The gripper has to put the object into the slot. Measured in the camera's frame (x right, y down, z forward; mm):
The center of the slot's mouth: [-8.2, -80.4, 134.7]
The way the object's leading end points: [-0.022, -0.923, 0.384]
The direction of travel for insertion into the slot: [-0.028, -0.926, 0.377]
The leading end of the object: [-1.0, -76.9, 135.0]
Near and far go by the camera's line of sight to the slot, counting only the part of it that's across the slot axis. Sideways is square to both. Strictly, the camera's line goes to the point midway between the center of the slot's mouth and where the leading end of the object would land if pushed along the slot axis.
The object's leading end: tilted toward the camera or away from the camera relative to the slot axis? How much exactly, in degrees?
0°

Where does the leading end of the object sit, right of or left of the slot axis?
Right

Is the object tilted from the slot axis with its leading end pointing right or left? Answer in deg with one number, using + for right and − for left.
0

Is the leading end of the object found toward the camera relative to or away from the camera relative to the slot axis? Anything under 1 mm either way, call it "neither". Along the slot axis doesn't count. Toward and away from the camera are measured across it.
Away
